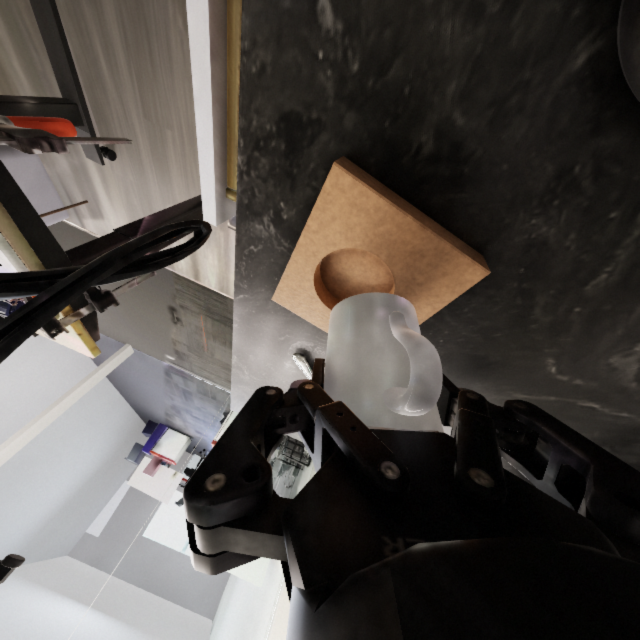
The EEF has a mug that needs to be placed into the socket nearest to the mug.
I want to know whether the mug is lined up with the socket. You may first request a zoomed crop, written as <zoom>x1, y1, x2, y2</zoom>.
<zoom>280, 200, 590, 510</zoom>
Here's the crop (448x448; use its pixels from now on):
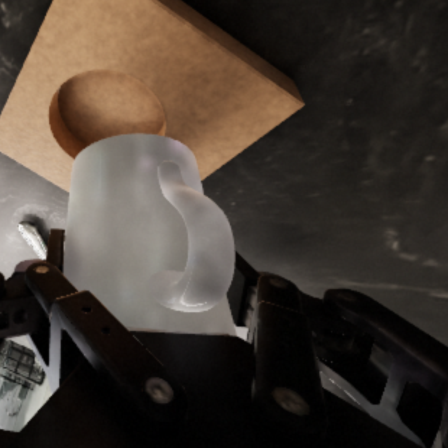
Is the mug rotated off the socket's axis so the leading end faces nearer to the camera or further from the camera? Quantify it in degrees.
18 degrees nearer
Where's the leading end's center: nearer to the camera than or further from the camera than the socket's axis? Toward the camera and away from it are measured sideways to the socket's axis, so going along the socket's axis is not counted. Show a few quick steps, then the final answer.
Leading end at [131, 166], socket at [104, 125]
Gap along the axis ≈ 27.7 mm
Pushed straight in, it lands at [137, 137]
Its miss has a component of 3.1 px further from the camera
Scale that way ≈ 1.38 px/mm
Offset = 3.1 / 1.38 = 2.2 mm
=> Further
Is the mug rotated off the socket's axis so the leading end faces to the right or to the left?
Left
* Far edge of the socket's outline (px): [94, 168]
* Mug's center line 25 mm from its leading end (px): [134, 209]
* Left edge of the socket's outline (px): [48, 112]
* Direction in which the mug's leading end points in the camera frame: [0.06, -0.87, 0.48]
